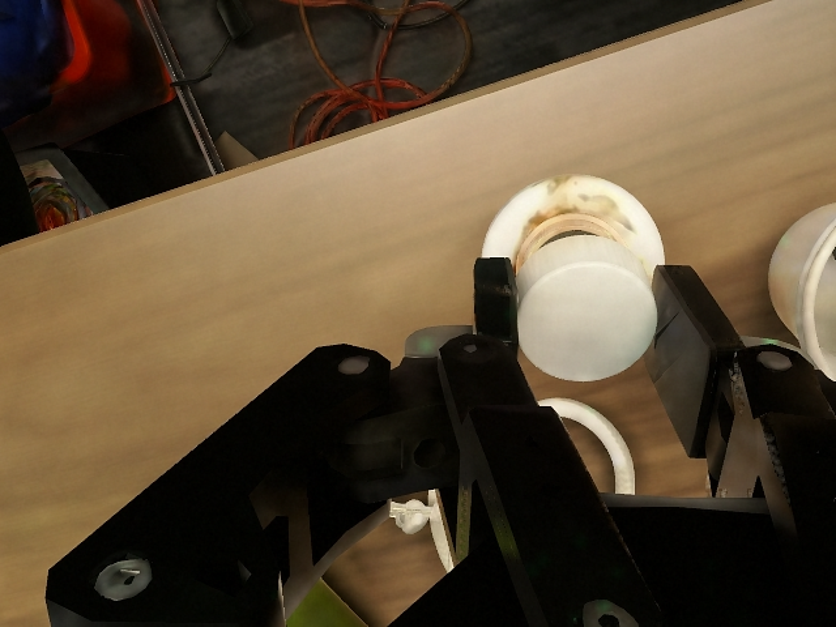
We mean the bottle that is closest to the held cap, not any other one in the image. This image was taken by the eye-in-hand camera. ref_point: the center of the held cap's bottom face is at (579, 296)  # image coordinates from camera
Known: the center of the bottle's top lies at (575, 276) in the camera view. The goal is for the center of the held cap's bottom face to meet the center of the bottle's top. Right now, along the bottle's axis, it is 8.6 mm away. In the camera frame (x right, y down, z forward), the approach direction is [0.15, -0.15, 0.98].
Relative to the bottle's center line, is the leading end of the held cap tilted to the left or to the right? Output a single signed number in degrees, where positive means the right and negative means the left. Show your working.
Leading end at (579, 296)
10 mm back along its center line: (585, 322)
If it were straight, that would be at (581, 303)
The difference has a component of 4.7 px to the right
At about 5.41 px/mm, that's 4.7 / 5.41 = 0.9 mm
Its tail end leans asin(0.9 / 10) = 5° that way, so its leading end points to the left
Answer: -5
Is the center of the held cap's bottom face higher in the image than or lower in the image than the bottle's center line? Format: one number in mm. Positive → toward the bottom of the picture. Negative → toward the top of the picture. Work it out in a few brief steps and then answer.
Leading end at (579, 296), bottle at (575, 276)
Gap along the axis ≈ 8.6 mm
Pushed straight on, it lands at (577, 290)
Its miss has a component of 14.3 px toward the bottom of the picture
Scale that way ≈ 4.77 px/mm
Offset = 14.3 / 4.77 = 3.0 mm
Answer: 3.0
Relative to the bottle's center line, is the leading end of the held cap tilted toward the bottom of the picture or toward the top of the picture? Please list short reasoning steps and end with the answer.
Leading end at (579, 296)
10 mm back along its center line: (585, 322)
If it were straight, that would be at (581, 303)
The difference has a component of 19.6 px toward the bottom of the picture
At about 5.26 px/mm, that's 19.6 / 5.26 = 3.7 mm
Its tail end leans asin(3.7 / 10) = 22° that way, so its leading end points toward the top of the picture
Answer: up
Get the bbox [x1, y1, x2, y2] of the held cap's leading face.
[511, 234, 649, 352]
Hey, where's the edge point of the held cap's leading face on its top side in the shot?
(584, 233)
